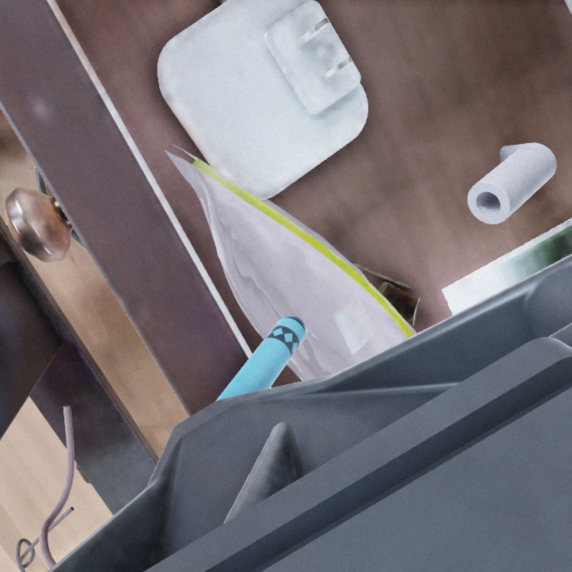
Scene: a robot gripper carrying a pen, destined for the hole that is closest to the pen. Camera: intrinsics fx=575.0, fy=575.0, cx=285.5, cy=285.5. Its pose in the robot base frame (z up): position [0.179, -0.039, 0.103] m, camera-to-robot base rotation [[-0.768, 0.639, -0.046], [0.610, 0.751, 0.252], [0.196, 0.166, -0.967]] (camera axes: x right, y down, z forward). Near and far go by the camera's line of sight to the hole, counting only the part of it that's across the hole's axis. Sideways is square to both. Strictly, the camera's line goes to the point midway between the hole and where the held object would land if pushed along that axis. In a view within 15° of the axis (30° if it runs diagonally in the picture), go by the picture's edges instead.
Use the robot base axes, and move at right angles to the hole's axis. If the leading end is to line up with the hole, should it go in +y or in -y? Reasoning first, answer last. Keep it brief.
Move down in the image ≈ 9.1 mm, along [0.00, 0.94, 0.34]
Move away from the camera ≈ 1.1 mm, along [0.48, 0.30, -0.82]
y: 9.1 × 0.94 + 1.1 × 0.3 = 8.9 mm
Answer: +y
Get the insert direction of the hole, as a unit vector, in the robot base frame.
[-0.88, 0.17, -0.45]
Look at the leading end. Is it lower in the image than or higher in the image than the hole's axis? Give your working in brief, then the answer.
Leading end at (295, 323), hole at (488, 203)
Gap along the axis ≈ 88.6 mm
Pushed straight in, it lands at (472, 181)
Its miss has a component of 27.0 px up in the image
Scale that way ≈ 2.96 px/mm
Offset = 27.0 / 2.96 = 9.1 mm
Answer: Higher
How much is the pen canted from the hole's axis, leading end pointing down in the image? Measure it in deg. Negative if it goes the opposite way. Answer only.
-11
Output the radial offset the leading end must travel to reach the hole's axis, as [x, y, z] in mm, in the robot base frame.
[0.6, 8.9, 2.2]
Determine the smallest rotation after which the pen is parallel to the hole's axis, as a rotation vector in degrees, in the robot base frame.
[5, 17, -4]
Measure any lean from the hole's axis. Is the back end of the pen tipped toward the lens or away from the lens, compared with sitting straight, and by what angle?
Toward the lens, 15°
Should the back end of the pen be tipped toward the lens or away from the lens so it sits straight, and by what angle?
Away from the lens, 15°
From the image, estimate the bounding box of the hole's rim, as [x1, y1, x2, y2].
[476, 191, 500, 215]
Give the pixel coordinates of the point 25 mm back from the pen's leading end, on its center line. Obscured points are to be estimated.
(249, 386)
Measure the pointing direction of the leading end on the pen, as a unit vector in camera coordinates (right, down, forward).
[0.44, -0.53, 0.73]
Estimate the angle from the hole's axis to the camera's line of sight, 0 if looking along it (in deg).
39 degrees
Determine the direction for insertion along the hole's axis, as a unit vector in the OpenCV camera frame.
[0.69, -0.51, 0.52]
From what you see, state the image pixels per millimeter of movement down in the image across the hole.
3.0
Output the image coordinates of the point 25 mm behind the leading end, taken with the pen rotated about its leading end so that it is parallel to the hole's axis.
(224, 381)
